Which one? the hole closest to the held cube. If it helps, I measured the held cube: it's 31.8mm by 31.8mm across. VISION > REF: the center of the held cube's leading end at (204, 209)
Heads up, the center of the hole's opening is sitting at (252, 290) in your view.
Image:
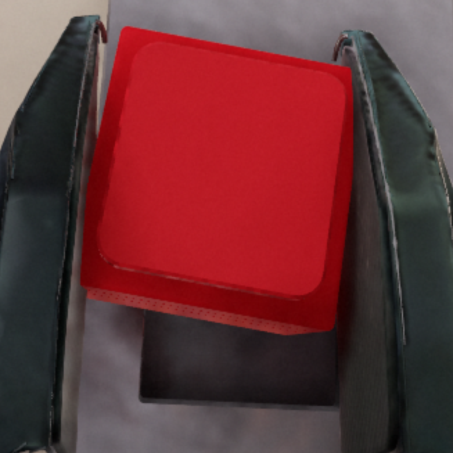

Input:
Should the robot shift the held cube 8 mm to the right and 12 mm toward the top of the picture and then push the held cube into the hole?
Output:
Not yet. That move goes the wrong way. Twist the held cube 7° anticlockwise, as seen from its rear end. Shift the held cube 8 mm to the right and 12 mm toward the bottom of the picture. Then slide it straight in.
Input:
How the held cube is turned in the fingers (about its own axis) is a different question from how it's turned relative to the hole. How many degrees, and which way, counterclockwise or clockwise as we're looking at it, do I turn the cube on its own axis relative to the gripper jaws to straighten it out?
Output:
8 degrees counterclockwise
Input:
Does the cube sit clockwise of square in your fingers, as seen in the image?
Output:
Yes
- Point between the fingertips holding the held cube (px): (225, 26)
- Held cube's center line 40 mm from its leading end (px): (224, 168)
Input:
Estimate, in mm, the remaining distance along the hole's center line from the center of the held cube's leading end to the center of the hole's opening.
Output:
Unclear when looking along the axis: about 0 to 18 mm. A side view would settle it.
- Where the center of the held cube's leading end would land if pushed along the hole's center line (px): (203, 213)
